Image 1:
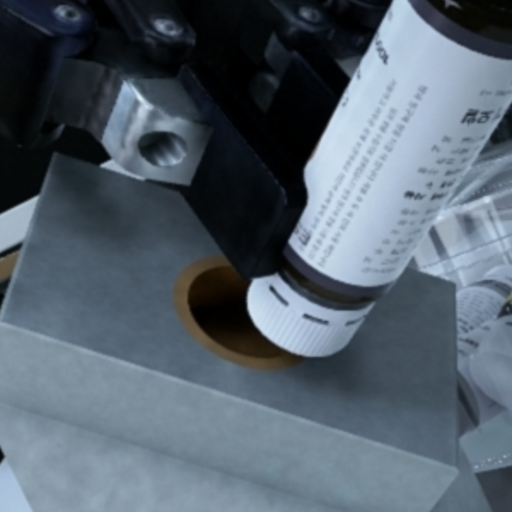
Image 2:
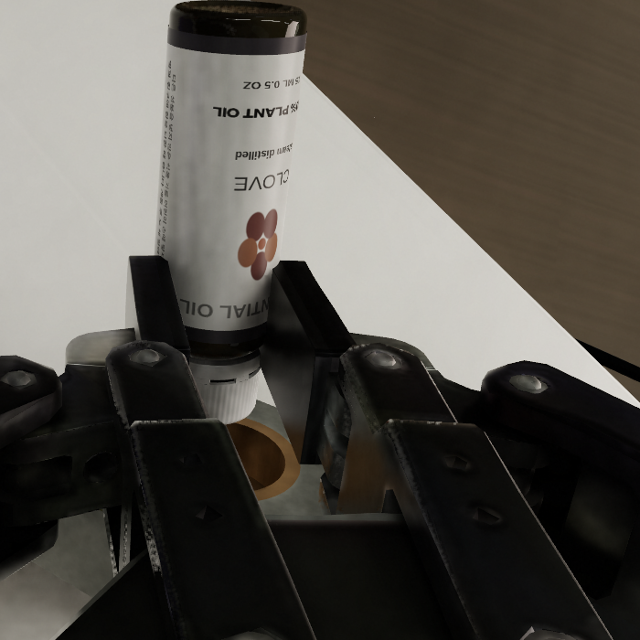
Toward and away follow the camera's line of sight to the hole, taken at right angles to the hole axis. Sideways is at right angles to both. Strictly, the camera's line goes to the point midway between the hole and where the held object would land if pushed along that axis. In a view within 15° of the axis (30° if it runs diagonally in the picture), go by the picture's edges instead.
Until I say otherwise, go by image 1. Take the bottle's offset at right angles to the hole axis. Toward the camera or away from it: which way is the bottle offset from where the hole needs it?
Toward

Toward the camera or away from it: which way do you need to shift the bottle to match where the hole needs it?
Away

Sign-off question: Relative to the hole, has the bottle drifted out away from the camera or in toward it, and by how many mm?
In toward the camera, 3 mm

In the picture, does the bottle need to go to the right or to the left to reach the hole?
It needs to go to the left.

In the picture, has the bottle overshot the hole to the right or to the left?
It has overshot to the right.
